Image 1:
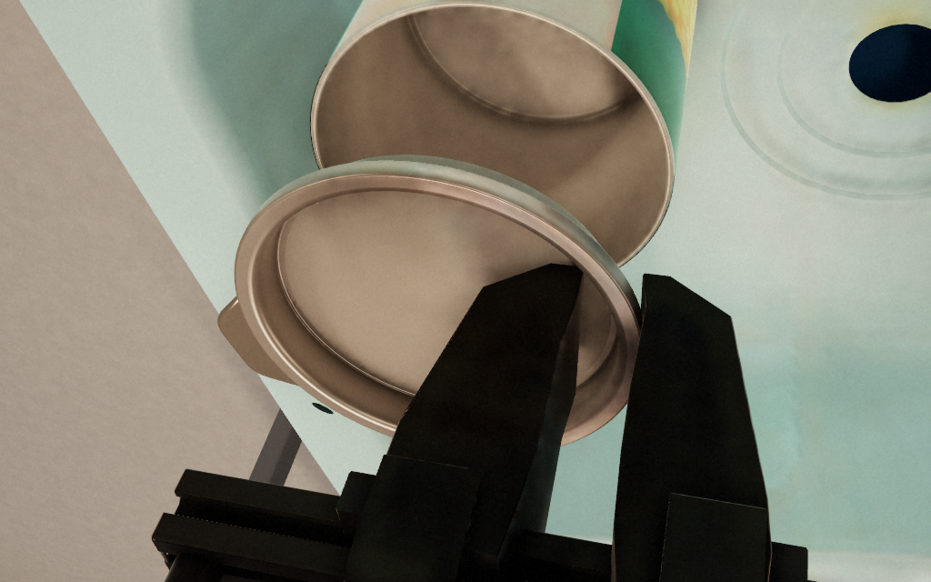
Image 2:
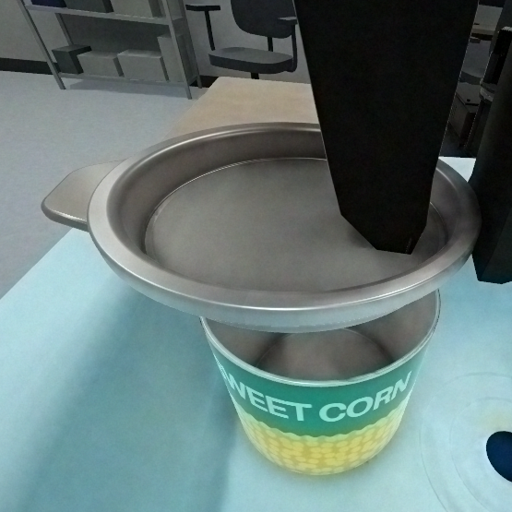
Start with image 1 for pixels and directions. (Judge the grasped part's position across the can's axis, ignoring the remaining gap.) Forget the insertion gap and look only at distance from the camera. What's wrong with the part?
Too far from the camera.

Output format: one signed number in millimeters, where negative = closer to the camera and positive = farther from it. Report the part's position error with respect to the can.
8

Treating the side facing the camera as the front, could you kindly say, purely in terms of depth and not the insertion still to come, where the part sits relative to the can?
Behind it
